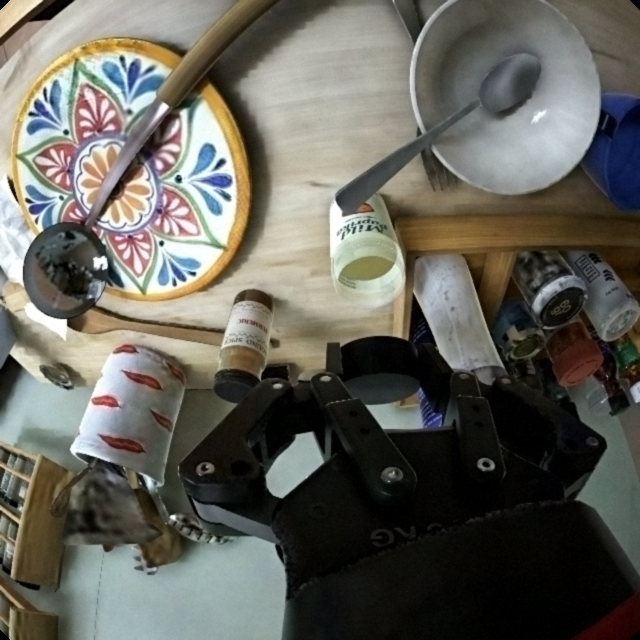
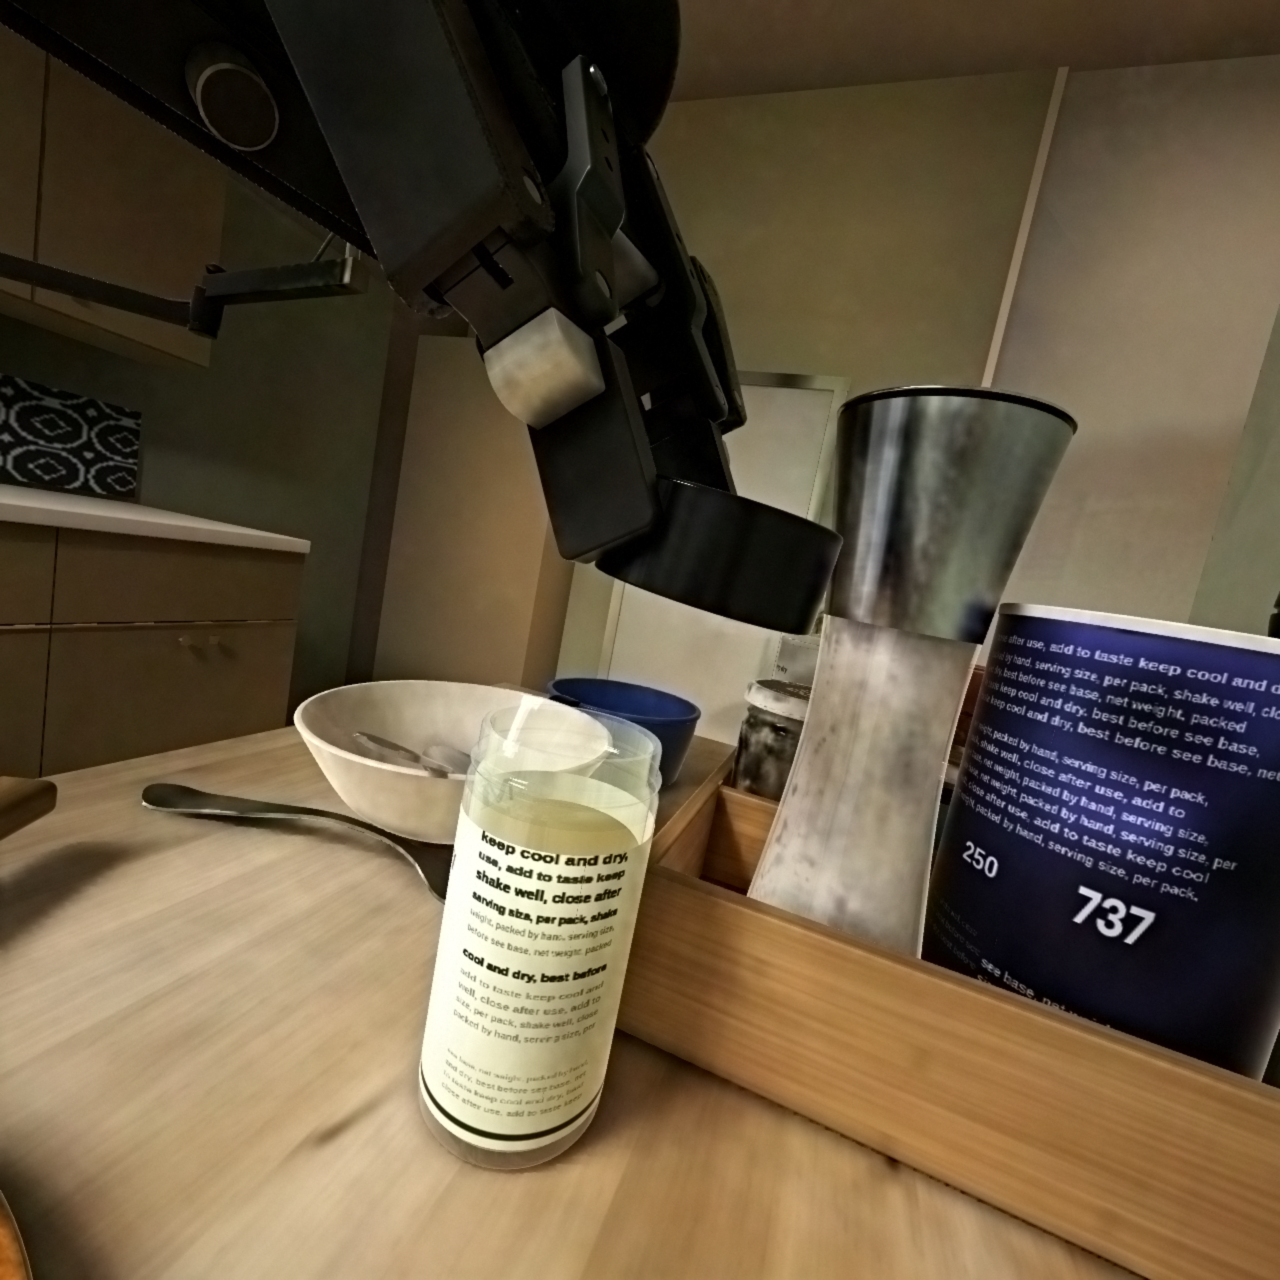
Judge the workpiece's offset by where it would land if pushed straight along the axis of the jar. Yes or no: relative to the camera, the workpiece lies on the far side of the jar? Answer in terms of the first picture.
Yes
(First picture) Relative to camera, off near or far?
Far
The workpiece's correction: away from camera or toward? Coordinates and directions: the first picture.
Toward the camera.
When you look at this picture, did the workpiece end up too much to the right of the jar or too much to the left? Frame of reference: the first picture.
left
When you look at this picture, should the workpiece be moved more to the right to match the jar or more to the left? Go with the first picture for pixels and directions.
right
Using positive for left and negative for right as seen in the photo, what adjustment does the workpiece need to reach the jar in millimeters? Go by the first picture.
-2.8 mm
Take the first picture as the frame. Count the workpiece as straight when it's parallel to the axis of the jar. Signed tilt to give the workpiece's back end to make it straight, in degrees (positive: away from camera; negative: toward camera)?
-7°
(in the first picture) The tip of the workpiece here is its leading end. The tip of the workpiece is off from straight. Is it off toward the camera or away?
toward
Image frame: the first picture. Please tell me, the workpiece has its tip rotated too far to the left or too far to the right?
Too far to the right.
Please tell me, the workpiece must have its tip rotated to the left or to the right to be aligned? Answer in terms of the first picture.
To the left.
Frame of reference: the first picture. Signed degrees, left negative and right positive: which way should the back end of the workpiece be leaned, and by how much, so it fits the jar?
+2°
